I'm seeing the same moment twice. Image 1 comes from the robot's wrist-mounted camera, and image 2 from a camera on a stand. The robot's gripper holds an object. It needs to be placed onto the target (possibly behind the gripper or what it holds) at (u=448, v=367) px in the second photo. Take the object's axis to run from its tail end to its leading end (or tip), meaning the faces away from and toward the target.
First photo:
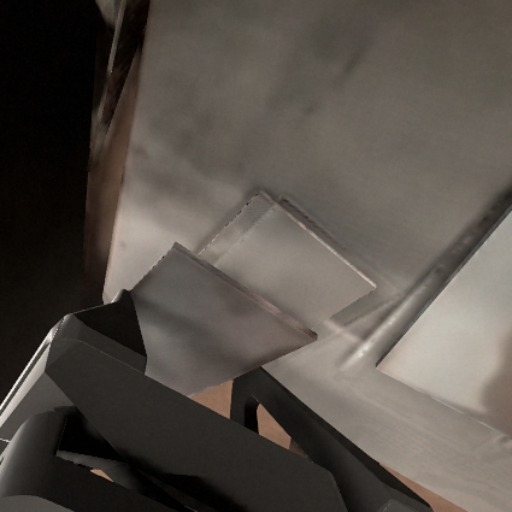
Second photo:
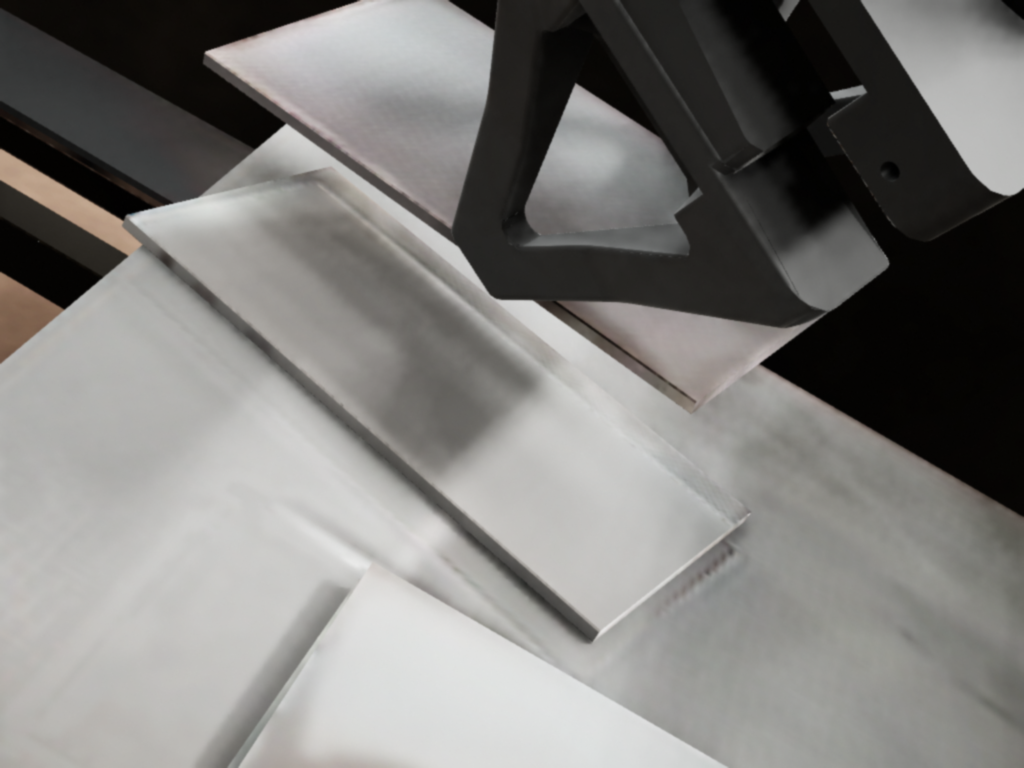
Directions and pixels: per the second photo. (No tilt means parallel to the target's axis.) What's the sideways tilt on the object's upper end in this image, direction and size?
Left, 9°
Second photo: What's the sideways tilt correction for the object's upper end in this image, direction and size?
Right, 9°
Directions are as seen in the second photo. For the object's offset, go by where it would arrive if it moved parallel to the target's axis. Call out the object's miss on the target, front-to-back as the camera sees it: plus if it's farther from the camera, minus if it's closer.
+18.8 mm
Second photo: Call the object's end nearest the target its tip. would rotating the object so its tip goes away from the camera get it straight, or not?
no
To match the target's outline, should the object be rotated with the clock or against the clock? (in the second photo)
against
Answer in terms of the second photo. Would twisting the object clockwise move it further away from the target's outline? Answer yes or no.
Yes
